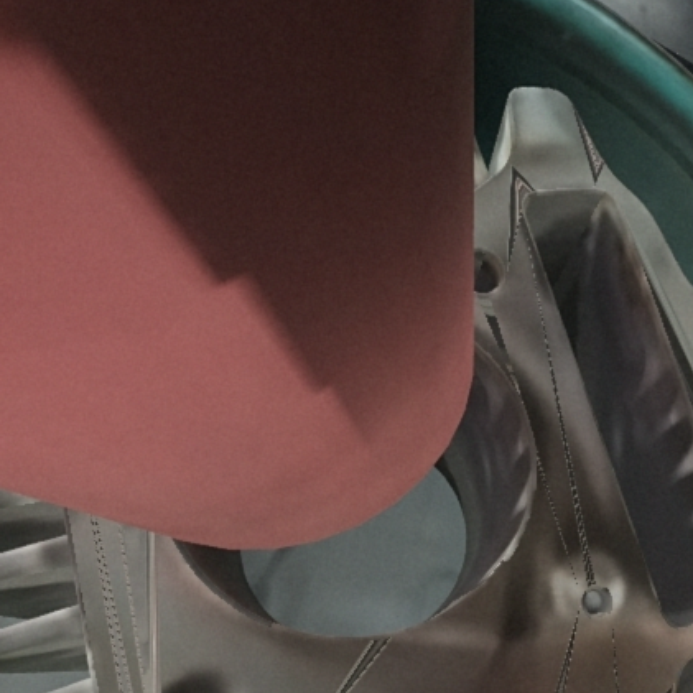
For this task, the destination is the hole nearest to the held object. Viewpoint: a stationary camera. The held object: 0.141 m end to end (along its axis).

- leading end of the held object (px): (267, 348)
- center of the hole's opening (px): (362, 459)

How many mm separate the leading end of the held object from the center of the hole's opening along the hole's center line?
Unclear from nearly end-on: about 10 to 21 mm. A look from the side would settle it.
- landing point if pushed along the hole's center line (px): (280, 397)

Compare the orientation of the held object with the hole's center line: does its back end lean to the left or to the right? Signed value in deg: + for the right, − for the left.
-9

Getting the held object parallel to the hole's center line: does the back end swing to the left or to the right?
right

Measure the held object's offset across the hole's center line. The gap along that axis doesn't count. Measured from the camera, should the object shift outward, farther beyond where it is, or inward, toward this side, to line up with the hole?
Inward

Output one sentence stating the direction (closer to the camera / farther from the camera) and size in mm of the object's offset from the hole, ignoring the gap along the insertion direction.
The object is 9.9 mm farther from the camera.
